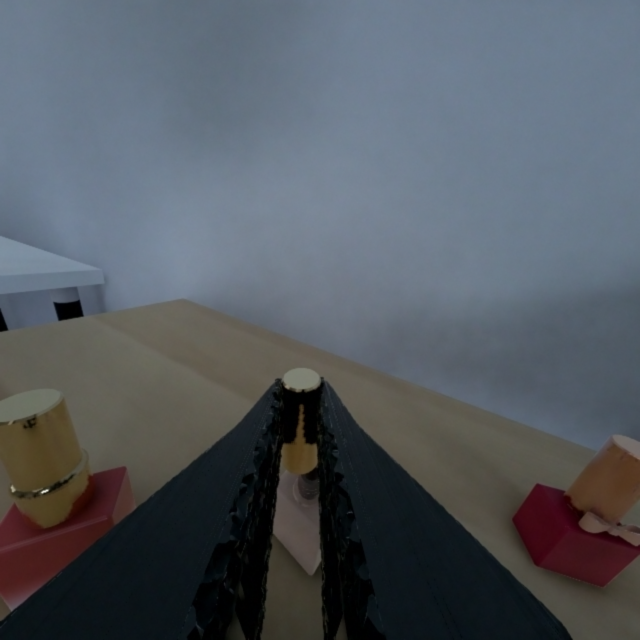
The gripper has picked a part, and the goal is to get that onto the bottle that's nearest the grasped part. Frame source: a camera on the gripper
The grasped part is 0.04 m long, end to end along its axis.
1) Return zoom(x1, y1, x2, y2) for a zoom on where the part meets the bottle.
zoom(240, 380, 360, 500)
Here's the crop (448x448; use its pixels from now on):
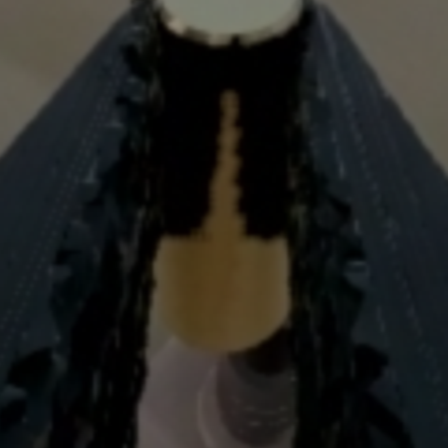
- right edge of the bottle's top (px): (310, 355)
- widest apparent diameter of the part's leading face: 142 px
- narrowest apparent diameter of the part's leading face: 127 px
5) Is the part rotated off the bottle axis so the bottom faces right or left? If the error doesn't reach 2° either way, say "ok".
right
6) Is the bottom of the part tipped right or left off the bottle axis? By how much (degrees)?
5° right
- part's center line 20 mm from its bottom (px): (226, 147)
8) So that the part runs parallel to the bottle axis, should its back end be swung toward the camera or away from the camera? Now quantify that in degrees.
1° away
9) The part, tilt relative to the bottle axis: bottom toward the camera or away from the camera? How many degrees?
1° away
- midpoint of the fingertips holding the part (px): (229, 40)
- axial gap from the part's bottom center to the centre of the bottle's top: 10.2 mm
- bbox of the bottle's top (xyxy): [225, 307, 310, 392]
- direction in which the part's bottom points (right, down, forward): [-0.04, 0.93, 0.35]
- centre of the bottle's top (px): (268, 347)
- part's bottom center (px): (224, 283)
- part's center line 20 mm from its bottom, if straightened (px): (243, 148)
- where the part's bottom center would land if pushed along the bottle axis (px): (215, 345)
